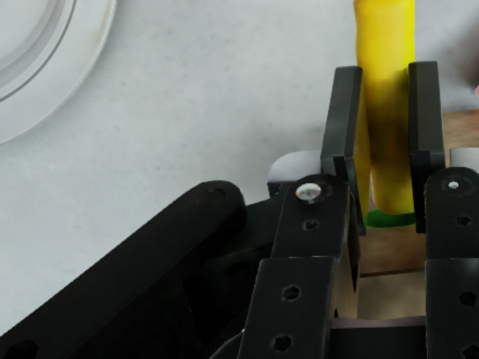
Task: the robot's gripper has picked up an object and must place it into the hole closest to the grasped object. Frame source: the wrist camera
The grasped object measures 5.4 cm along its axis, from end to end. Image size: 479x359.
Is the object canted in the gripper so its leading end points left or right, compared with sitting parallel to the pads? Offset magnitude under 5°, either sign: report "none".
none
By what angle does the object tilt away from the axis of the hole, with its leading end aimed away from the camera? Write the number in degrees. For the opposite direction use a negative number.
3
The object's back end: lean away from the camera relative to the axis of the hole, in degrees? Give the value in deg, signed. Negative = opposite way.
-3
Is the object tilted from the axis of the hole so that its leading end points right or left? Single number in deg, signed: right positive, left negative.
0
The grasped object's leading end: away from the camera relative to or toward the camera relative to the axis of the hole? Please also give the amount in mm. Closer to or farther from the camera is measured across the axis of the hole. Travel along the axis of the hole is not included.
Toward, 1 mm
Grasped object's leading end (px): [402, 208]
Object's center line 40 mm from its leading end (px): [387, 47]
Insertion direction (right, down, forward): [0.11, 0.98, 0.17]
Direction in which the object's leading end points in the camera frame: [0.10, 0.97, 0.22]
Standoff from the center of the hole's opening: 2 mm
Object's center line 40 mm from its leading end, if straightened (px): [386, 46]
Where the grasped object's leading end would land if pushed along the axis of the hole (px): [403, 217]
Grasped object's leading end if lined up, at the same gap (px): [392, 208]
